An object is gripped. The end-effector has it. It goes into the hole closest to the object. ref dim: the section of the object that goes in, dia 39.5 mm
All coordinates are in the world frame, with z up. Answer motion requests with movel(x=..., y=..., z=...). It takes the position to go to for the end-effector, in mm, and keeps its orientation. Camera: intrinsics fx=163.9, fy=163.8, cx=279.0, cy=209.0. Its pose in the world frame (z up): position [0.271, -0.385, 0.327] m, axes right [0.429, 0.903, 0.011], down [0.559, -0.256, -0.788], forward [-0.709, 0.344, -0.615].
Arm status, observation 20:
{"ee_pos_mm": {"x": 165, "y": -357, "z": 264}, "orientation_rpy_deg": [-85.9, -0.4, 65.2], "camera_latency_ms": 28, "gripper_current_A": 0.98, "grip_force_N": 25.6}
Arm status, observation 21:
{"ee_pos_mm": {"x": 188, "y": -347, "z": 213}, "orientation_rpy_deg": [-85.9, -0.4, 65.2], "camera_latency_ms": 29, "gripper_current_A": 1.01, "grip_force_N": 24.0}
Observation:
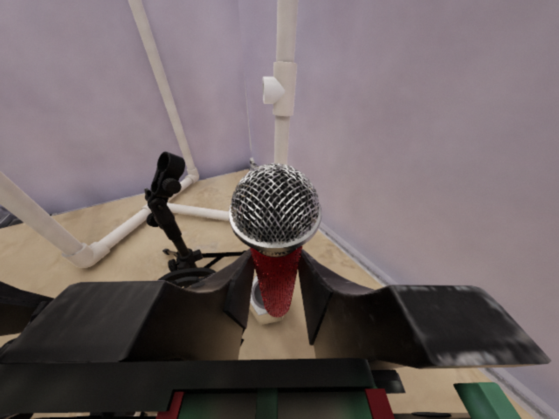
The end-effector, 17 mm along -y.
movel(x=188, y=-364, z=213)
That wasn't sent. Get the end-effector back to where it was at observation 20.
movel(x=165, y=-357, z=264)
